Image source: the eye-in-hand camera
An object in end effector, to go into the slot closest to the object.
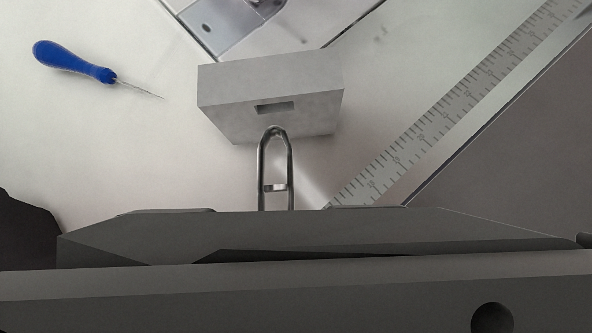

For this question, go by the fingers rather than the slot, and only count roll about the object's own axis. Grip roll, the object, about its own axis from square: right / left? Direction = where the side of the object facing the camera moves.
Left
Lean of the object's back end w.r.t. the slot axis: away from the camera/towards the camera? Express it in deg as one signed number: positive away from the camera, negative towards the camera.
-6
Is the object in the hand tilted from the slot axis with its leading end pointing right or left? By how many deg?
5° right
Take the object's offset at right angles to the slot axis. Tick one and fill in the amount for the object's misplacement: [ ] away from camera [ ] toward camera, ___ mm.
Away from camera, 12 mm
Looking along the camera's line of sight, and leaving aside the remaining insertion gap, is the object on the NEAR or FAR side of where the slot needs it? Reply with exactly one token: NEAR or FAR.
FAR
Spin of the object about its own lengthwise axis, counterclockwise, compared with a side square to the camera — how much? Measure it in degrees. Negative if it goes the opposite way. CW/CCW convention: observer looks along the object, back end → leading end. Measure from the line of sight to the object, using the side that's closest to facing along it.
10
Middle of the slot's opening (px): (274, 108)
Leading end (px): (275, 128)
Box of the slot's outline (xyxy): [253, 100, 294, 114]
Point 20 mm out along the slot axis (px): (277, 141)
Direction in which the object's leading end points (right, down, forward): [-0.02, -0.93, 0.38]
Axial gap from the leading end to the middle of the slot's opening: 7 mm
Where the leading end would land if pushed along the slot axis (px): (274, 118)
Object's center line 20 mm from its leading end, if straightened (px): (278, 160)
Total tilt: 8°
